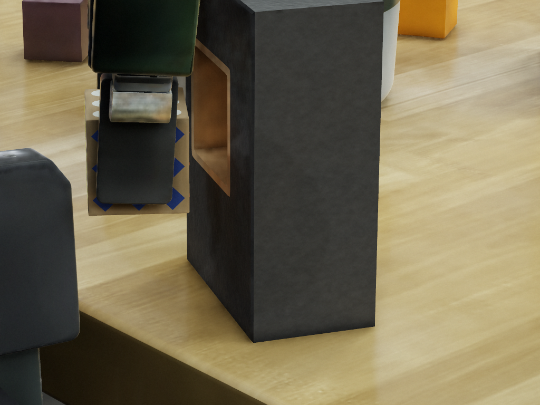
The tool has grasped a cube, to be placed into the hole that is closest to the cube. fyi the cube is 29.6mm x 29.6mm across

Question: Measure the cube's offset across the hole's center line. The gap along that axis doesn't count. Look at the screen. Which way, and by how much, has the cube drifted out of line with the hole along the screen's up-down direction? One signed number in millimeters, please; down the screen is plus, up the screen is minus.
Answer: +10 mm

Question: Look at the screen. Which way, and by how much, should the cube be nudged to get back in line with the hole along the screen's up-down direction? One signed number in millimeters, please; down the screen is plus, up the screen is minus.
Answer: -10 mm

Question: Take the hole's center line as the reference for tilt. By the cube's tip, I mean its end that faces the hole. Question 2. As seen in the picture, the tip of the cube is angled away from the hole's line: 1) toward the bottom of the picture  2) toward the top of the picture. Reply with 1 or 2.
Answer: 1

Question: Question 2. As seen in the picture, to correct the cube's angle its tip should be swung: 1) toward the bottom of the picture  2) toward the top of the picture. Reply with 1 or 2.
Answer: 2

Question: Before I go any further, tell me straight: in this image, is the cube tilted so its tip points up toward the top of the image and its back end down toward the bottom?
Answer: No

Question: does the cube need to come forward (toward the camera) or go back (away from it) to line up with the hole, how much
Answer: back, 8 mm

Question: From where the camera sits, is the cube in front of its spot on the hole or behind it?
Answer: in front

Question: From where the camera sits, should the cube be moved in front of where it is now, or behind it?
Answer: behind

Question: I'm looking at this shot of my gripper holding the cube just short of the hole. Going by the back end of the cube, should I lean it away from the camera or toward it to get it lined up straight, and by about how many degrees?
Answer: Toward the camera, 12°

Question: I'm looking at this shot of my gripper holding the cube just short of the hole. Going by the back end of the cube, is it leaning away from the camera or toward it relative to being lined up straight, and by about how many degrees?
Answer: Away from the camera, 12°
